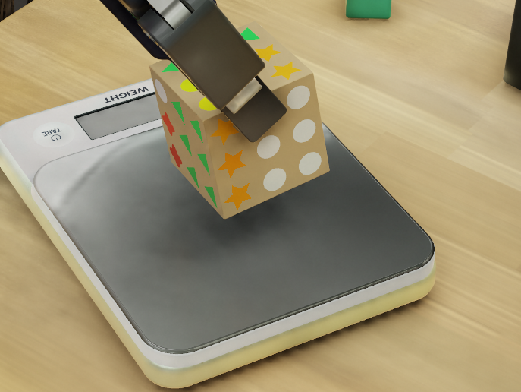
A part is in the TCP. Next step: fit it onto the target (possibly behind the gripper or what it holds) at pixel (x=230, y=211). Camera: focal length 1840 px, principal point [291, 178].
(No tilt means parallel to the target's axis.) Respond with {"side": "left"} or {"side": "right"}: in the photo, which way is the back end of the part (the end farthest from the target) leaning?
{"side": "left"}
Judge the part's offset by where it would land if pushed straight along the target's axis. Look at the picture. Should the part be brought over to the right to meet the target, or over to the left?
left
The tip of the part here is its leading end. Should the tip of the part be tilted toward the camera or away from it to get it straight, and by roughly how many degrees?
Away from the camera, 2°
